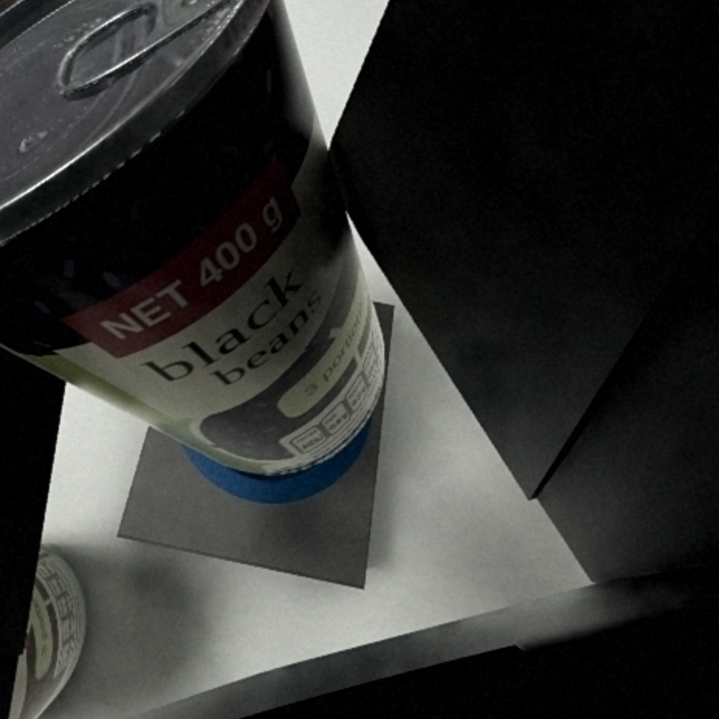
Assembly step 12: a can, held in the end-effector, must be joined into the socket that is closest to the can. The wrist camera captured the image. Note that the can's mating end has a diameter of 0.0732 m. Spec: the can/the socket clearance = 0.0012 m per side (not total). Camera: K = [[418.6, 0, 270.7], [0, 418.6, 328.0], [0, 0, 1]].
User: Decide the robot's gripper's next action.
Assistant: Swing the can's rear end 23.3 degrees right and 12.0 degrees down in the image, pivoting on its bottom. Shift the can 1 mm right. Then push it straight in.
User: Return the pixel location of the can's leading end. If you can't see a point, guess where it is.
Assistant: (278,368)
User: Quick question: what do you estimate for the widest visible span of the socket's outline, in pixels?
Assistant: 163 px
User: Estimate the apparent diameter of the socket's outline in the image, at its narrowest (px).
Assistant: 161 px
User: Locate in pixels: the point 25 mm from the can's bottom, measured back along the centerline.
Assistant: (250,332)
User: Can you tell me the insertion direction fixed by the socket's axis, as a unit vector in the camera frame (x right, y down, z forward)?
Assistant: [-0.05, 0.33, 0.94]
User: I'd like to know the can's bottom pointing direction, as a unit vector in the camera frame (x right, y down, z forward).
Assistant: [0.35, 0.49, 0.79]
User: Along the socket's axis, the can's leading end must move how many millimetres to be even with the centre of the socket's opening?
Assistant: Can't tell exactly from nearly end-on: roughly 43 to 64 mm. A look from the side would settle it.
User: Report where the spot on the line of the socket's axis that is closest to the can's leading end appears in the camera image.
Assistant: (281,368)
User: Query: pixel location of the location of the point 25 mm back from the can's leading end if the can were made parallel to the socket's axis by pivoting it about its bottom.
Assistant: (283,347)
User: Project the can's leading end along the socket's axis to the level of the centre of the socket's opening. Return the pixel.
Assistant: (271,395)
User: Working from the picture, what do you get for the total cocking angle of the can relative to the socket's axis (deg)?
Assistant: 26.5 degrees
